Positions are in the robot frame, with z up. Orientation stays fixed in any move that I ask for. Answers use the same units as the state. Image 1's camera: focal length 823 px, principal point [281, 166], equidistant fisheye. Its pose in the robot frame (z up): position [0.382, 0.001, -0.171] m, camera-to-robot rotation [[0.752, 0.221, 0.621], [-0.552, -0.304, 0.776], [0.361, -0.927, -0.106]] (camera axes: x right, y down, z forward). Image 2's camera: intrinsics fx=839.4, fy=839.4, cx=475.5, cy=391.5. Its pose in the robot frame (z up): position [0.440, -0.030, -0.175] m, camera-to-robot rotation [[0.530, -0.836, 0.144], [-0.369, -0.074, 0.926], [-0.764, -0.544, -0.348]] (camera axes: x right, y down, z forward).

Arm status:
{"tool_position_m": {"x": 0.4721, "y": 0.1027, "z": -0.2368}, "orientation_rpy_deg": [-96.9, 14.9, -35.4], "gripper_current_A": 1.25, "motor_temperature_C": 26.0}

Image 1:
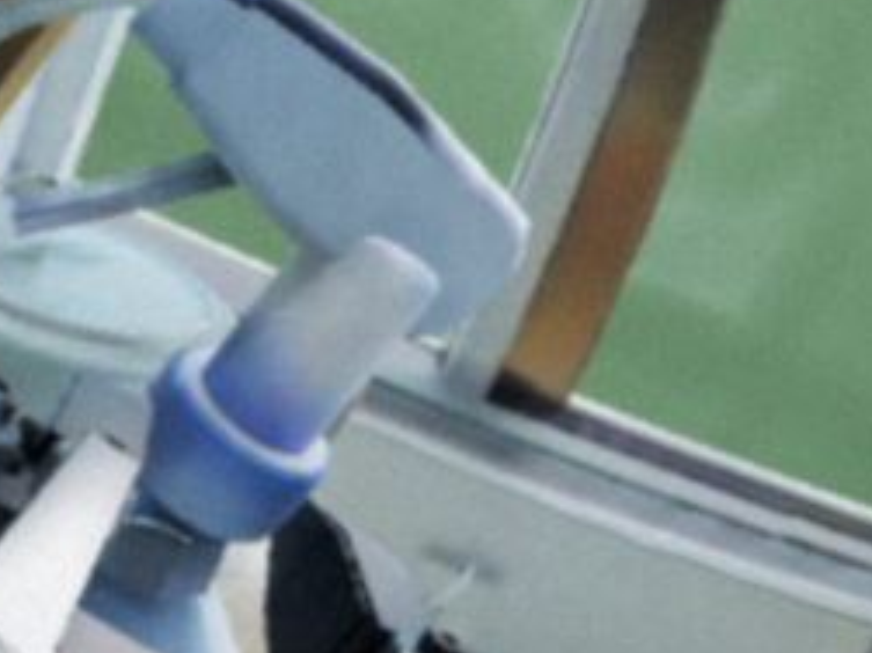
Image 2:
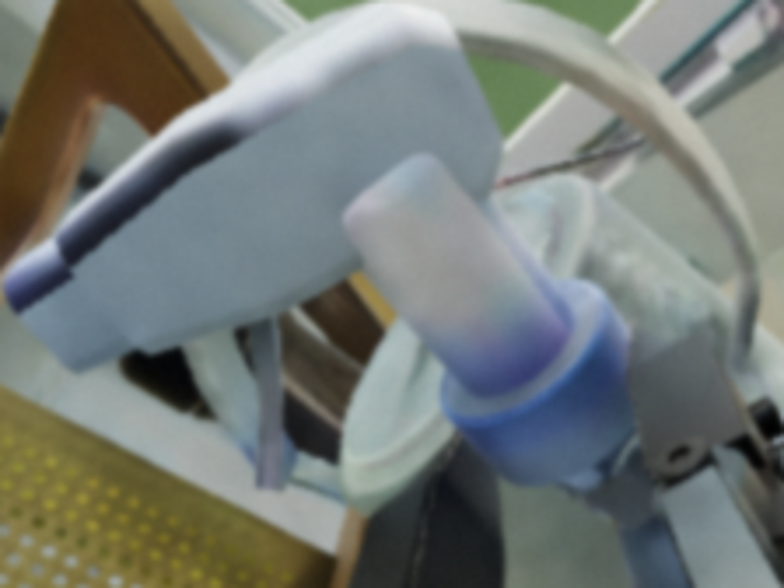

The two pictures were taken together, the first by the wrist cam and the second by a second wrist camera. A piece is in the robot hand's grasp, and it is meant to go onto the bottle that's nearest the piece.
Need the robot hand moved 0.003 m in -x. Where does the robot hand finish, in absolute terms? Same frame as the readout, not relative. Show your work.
Now at {"x": 0.4721, "y": 0.1027, "z": -0.2368}
Move by {"x": -0.0030, "y": 0.0000, "z": 0.0000}
x: 0.4721 - 0.0030 = 0.4691
y: 0.1027 + 0.0000 = 0.1027
z: -0.2368 + 0.0000 = -0.2368
So: {"x": 0.4691, "y": 0.1027, "z": -0.2368}
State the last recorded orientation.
[-96.9, 14.9, -35.4]
